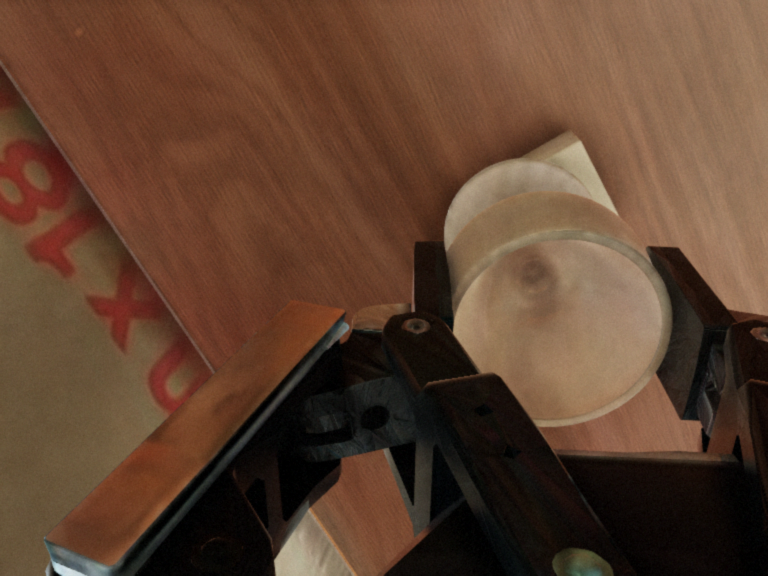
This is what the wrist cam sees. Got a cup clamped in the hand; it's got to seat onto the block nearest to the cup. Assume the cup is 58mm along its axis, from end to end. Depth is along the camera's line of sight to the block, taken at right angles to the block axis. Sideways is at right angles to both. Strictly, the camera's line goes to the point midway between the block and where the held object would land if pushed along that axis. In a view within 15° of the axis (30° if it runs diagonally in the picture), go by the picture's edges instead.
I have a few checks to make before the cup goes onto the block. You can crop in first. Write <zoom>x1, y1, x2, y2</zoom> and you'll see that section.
<zoom>360, 100, 700, 440</zoom>
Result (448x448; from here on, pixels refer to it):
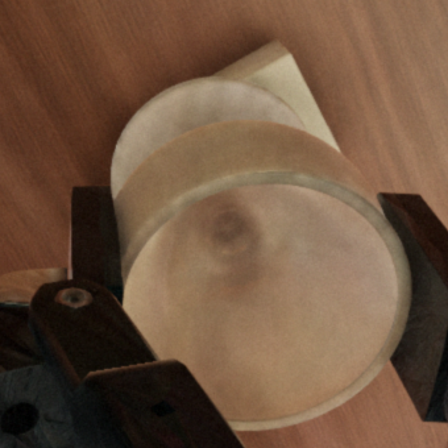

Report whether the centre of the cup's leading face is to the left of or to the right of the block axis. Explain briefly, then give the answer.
Leading end at (210, 171), block at (257, 147)
Gap along the axis ≈ 3.6 mm
Pushed straight on, it lands at (207, 165)
Its miss has a component of 53.0 px to the left
Scale that way ≈ 4.87 px/mm
Offset = 53.0 / 4.87 = 10.9 mm
So: left

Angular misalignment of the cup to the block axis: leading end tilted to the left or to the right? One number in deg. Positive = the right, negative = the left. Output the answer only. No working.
2

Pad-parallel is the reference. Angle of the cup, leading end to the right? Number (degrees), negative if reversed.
0

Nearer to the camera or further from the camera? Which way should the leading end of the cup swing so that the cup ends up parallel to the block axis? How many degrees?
2° further
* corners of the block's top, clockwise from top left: (162, 123), (291, 51), (351, 169), (226, 235)
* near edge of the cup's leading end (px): (164, 87)
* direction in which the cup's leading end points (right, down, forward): [0.04, -0.45, 0.89]
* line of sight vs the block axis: 21°
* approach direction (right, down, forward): [0.03, -0.40, 0.91]
